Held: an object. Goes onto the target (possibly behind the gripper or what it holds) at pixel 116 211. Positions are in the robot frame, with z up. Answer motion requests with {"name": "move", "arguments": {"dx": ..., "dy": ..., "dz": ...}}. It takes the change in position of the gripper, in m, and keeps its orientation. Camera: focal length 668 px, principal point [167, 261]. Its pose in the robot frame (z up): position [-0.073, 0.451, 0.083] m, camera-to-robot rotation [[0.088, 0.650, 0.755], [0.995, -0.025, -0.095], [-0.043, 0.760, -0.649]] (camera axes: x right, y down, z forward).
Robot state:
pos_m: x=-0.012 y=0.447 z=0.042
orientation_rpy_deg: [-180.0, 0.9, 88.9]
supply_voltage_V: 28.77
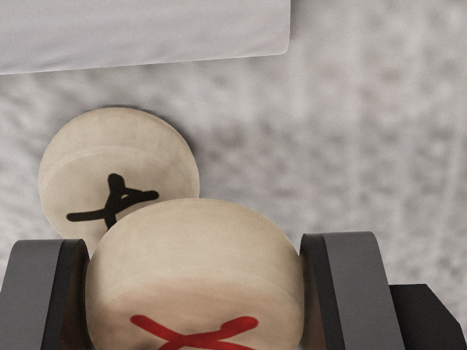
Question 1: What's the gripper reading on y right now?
0.447 m
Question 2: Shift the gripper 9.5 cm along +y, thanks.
{"name": "move", "arguments": {"dx": 0.000, "dy": 0.095, "dz": 0.000}}
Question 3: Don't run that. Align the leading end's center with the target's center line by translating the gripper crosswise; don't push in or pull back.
{"name": "move", "arguments": {"dx": 0.011, "dy": -0.013, "dz": 0.000}}
